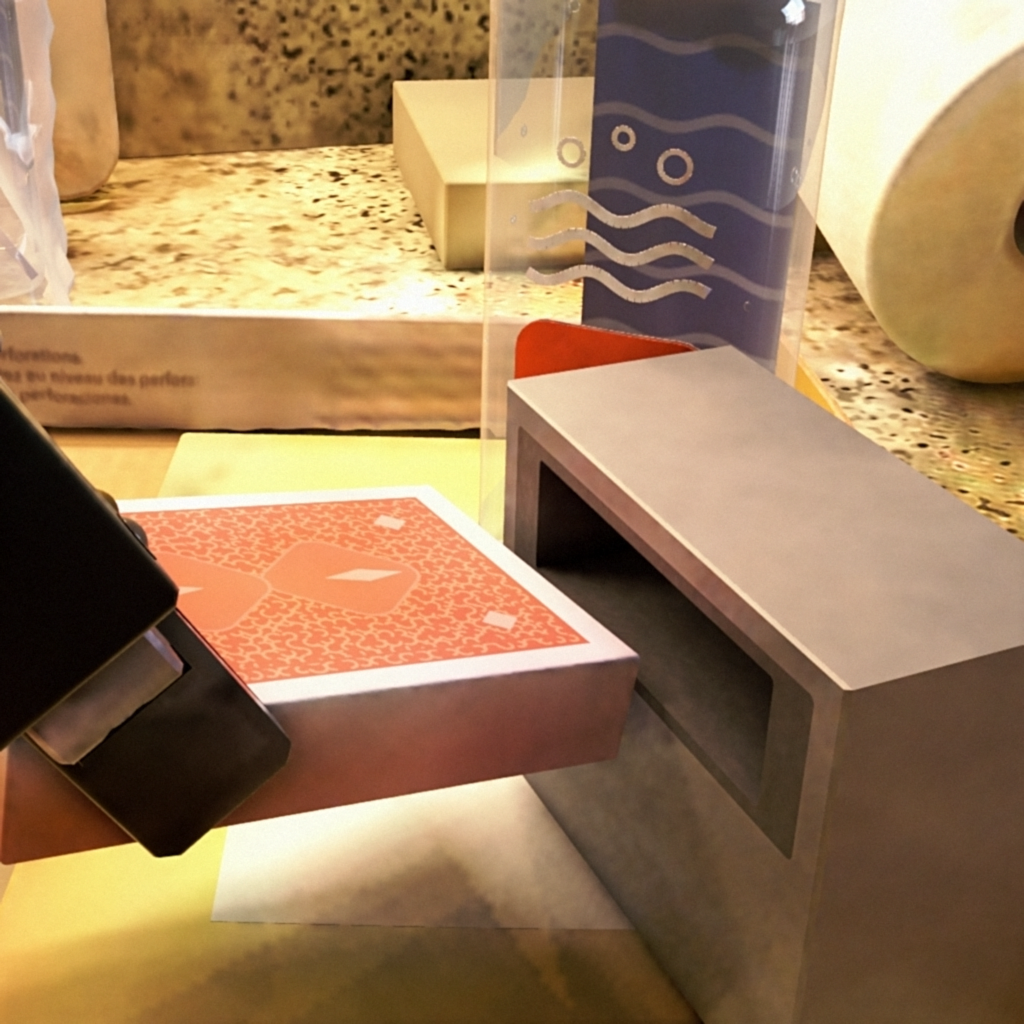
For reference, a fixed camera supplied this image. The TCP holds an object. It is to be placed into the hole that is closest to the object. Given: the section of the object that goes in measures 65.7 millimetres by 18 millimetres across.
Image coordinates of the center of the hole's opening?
(638, 615)

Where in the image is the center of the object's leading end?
(516, 609)

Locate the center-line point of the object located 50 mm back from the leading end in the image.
(232, 640)

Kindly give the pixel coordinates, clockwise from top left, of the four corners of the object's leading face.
(430, 481), (643, 656), (619, 760), (415, 571)

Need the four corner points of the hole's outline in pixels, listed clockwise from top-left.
(539, 456), (774, 679), (757, 809), (535, 566)

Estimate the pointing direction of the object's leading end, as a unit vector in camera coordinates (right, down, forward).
[0.84, -0.06, 0.54]

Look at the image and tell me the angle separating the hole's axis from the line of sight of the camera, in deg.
64°

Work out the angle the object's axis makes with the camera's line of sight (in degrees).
57°

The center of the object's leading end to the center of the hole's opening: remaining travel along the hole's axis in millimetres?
5.9 mm

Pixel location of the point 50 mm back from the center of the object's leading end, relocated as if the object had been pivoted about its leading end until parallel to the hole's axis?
(219, 675)

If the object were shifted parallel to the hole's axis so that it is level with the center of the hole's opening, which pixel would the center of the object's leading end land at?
(549, 602)

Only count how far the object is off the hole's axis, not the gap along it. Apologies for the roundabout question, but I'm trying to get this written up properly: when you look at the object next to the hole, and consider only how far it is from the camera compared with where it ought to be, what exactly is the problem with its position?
It's too far from the camera

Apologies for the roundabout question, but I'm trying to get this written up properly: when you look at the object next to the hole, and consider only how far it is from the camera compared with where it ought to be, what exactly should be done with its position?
Move it closer to the camera

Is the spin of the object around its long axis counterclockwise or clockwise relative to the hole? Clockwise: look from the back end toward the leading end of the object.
counterclockwise

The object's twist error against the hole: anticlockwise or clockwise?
The twist error is anticlockwise.

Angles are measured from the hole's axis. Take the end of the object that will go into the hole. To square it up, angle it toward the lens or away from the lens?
Toward the lens

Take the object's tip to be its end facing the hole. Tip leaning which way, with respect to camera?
Away from the camera.

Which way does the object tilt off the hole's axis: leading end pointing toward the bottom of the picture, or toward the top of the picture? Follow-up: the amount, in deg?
down, 5°

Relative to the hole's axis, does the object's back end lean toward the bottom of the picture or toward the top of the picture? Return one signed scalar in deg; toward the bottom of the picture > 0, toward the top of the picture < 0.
-5

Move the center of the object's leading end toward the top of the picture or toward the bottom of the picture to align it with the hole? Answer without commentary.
down

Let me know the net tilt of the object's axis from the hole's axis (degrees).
12°

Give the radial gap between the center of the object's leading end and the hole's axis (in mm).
31.9 mm
